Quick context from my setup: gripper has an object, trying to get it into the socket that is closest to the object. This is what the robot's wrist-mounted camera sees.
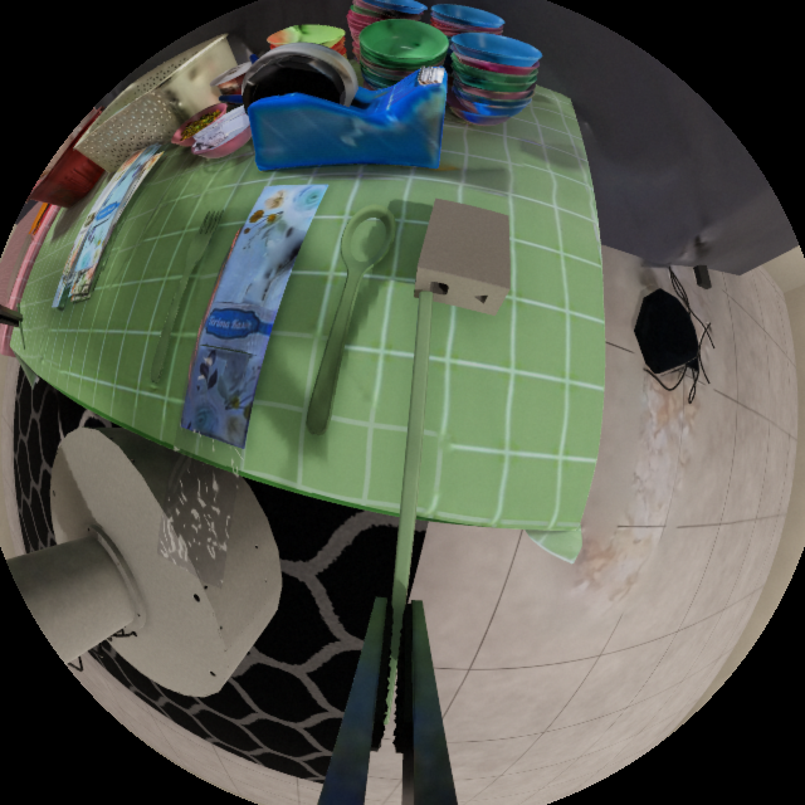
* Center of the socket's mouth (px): (438, 288)
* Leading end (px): (426, 294)
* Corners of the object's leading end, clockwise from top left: (419, 289), (433, 290), (433, 298), (419, 297)
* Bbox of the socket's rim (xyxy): [428, 281, 448, 294]
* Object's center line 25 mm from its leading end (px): (423, 335)
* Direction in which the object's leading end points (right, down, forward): [0.10, -0.93, 0.36]
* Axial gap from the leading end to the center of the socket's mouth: 1.7 mm
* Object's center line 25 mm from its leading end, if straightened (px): (417, 337)
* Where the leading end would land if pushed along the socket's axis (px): (426, 291)
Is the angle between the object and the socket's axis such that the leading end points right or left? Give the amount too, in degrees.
6 degrees left
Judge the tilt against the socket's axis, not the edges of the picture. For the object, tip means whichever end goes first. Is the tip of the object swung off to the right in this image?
No.
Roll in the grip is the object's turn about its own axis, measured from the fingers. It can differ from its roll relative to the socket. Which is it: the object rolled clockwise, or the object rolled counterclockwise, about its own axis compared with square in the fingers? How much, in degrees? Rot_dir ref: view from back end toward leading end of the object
Hard to tell from this view: probably between 1 degree counterclockwise and 35 degrees counterclockwise. I'd look again from closer, or from another side.
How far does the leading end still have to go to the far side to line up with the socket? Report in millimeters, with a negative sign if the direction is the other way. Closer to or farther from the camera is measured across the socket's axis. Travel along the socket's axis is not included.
-4.2
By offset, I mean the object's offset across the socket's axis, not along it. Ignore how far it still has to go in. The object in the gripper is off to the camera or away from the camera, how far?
Away from the camera, 4.2 mm.
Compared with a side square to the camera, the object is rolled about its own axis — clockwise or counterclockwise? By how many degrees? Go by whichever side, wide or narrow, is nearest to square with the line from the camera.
Can't tell exactly from this view: probably between 21 degrees clockwise and 12 degrees counterclockwise. I'd look again from closer, or from another side.
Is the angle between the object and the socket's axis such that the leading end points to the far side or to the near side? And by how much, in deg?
4 degrees to the far side
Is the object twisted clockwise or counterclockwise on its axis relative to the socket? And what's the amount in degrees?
Can't tell exactly from this view: probably between 17 degrees clockwise and 16 degrees counterclockwise. A closer look or another angle would help.
